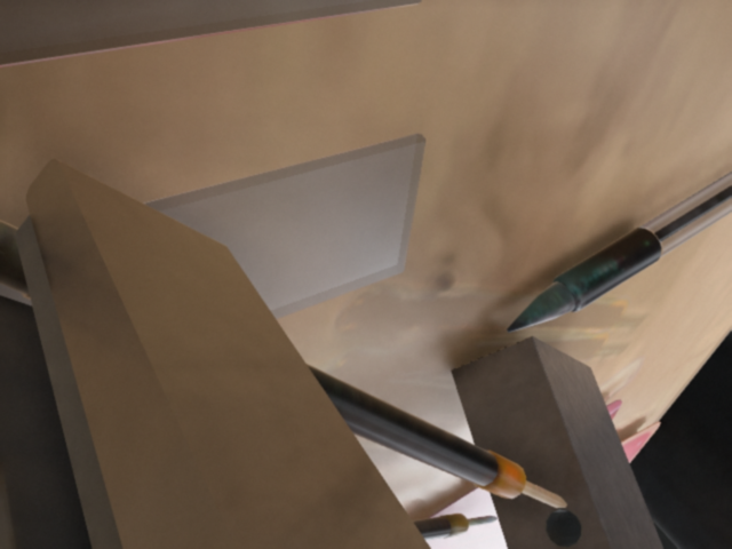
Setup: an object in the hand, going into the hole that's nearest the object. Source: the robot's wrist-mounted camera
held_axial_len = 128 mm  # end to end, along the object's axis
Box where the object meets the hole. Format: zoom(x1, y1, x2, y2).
zoom(480, 389, 640, 549)
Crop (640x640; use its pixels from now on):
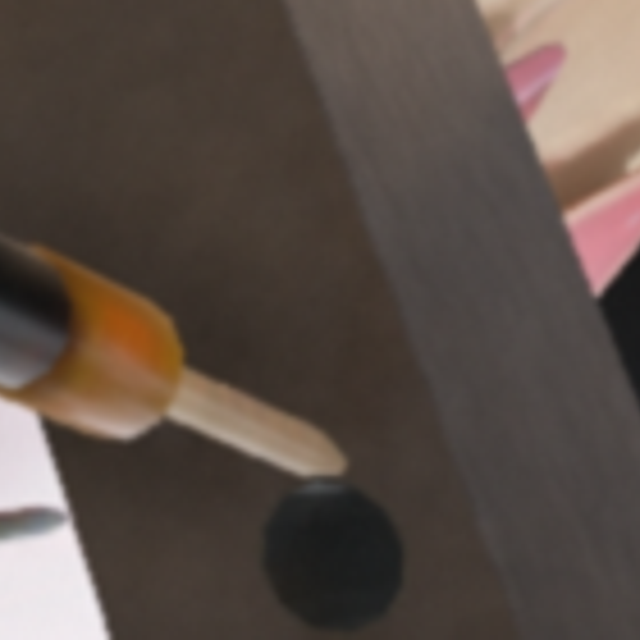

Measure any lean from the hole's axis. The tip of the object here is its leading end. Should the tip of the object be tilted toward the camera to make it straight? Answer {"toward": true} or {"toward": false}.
{"toward": false}

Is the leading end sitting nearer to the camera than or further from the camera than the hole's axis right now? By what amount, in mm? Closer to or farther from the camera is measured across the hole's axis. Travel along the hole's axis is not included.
2 mm nearer

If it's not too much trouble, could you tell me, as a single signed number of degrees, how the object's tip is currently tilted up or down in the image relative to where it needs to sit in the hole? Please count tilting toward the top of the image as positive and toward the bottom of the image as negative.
-13°

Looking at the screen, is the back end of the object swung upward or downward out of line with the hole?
upward

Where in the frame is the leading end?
[336, 464]

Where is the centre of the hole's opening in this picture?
[332, 556]

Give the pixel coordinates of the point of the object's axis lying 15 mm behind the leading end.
[187, 396]

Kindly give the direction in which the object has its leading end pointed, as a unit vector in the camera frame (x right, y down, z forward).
[0.62, 0.41, 0.67]

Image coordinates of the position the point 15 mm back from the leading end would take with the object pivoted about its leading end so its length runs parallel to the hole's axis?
[238, 469]

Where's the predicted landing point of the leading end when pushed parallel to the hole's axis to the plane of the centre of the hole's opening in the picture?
[348, 463]

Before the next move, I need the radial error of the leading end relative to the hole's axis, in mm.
4
